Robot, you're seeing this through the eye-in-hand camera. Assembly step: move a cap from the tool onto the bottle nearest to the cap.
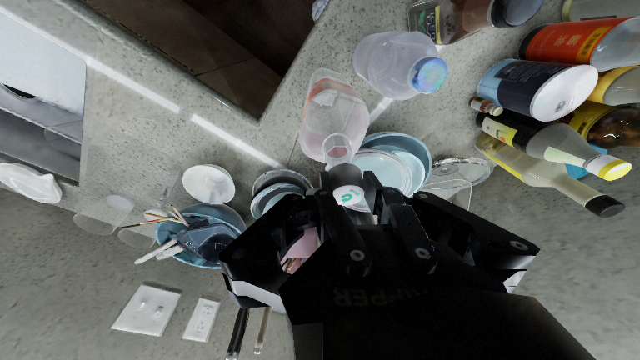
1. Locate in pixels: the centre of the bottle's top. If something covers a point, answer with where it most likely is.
(338, 157)
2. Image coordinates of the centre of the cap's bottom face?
(343, 175)
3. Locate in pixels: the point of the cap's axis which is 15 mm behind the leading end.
(345, 188)
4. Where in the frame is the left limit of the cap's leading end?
(325, 179)
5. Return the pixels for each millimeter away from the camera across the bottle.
0.9
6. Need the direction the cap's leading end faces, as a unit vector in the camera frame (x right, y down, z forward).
[-0.04, -0.75, 0.66]
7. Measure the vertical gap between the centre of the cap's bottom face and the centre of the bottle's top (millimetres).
20.1
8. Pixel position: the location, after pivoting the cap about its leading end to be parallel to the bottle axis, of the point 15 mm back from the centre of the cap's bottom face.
(345, 185)
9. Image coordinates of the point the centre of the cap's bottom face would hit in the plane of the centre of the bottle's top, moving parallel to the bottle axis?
(341, 164)
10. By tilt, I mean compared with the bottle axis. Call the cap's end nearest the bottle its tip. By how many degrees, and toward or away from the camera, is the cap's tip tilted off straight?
13 degrees, toward the camera.
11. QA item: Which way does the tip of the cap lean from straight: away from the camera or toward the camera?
The tip leans 13° toward the camera.
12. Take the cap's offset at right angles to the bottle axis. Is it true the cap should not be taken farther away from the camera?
Yes
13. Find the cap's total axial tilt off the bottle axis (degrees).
13
